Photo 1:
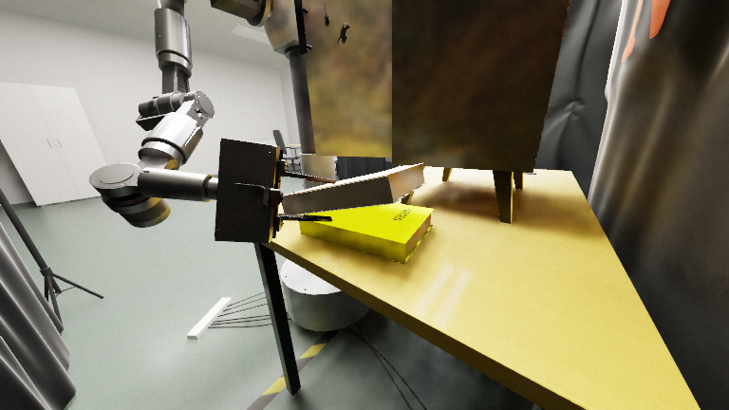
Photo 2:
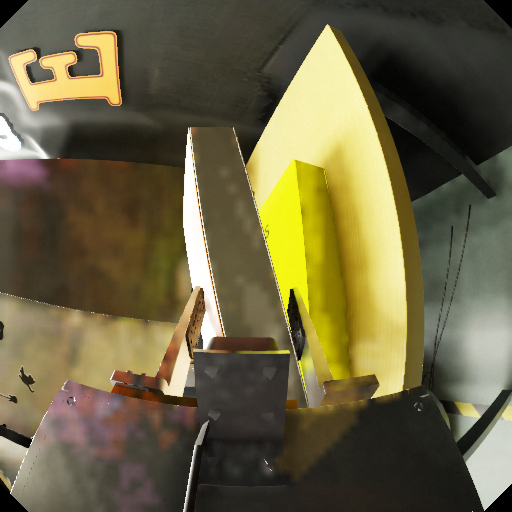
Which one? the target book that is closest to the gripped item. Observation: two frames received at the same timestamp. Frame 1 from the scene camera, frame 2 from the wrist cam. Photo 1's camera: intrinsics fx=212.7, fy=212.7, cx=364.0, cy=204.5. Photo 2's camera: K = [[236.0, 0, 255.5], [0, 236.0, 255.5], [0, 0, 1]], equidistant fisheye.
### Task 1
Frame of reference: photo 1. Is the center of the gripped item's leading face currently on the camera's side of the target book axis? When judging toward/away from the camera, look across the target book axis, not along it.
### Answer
yes

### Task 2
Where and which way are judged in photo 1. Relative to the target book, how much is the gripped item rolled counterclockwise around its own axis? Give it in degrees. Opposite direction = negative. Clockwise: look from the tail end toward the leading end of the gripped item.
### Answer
0

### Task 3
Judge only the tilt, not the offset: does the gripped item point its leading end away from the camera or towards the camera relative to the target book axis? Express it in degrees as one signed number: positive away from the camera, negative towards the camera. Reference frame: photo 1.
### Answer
-9

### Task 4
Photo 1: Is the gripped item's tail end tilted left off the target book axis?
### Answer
yes
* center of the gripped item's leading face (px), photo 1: (356, 199)
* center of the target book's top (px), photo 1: (367, 212)
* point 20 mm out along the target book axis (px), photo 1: (367, 204)
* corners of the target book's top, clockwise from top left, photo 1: (297, 217), (345, 196), (434, 208), (405, 242)
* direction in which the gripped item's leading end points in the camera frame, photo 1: [0.22, 0.96, 0.16]
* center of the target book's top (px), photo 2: (266, 289)
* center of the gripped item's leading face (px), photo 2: (240, 284)
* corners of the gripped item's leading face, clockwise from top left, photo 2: (234, 127), (315, 430), (247, 389), (210, 220)
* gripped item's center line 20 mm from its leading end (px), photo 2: (220, 287)
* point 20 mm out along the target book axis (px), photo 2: (249, 287)
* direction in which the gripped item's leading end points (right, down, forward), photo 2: [0.93, -0.12, 0.34]
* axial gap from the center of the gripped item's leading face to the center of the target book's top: 38.2 mm
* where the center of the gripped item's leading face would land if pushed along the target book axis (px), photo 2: (277, 287)
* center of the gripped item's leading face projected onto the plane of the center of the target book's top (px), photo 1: (357, 217)
